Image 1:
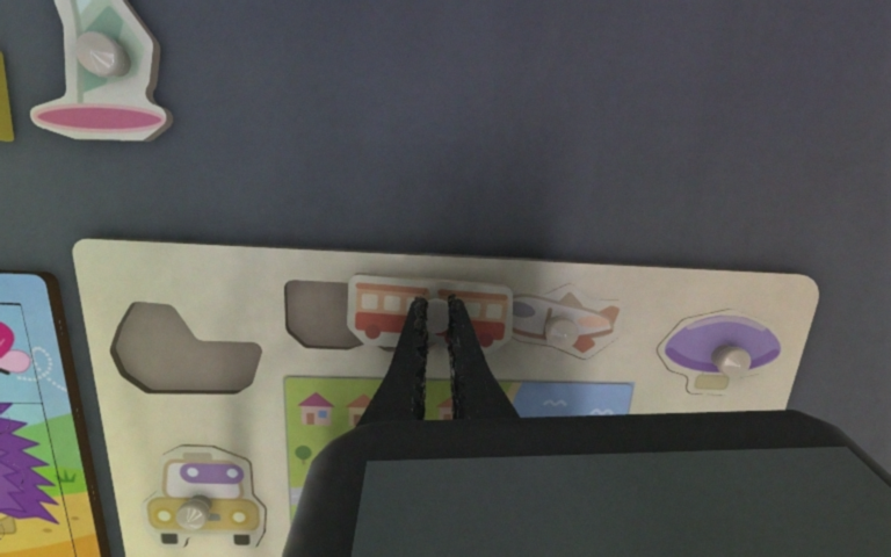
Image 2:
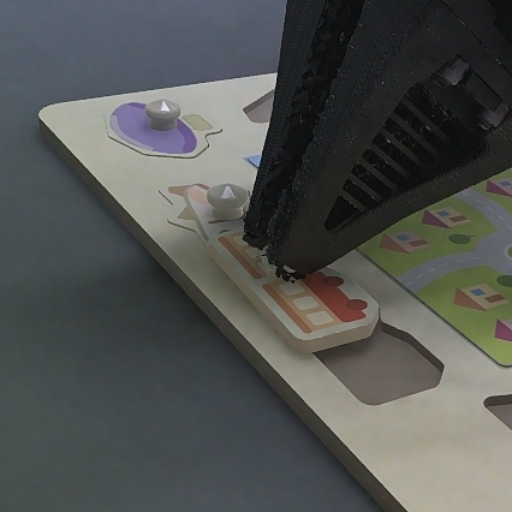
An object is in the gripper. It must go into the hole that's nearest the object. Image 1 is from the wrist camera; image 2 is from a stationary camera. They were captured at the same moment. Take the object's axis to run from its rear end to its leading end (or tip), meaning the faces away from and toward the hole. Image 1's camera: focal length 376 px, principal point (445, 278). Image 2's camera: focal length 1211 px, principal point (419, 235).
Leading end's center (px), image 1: (431, 312)
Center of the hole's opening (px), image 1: (367, 318)
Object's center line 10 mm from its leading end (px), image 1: (432, 321)
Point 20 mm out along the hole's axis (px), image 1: (358, 338)
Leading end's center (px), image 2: (292, 286)
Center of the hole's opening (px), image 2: (350, 331)
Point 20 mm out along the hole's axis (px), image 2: (354, 264)
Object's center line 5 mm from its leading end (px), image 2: (293, 270)
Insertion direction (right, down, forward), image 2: [-0.08, 0.89, 0.45]
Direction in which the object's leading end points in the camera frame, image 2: [-0.07, 0.88, 0.46]
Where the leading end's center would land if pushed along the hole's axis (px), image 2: (292, 292)
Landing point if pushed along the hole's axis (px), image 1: (431, 311)

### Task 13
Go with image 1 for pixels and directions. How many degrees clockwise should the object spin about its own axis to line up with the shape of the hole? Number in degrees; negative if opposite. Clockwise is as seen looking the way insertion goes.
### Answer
-1

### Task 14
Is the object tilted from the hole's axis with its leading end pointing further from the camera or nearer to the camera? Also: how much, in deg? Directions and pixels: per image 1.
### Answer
Further, 1°

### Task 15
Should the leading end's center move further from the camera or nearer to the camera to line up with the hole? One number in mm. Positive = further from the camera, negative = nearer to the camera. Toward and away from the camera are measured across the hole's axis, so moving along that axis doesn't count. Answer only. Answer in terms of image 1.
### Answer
7.6

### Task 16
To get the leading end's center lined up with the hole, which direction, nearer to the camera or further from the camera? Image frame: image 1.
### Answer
Further

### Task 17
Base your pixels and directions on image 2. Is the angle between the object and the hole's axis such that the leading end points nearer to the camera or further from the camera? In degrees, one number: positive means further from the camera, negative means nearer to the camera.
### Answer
1
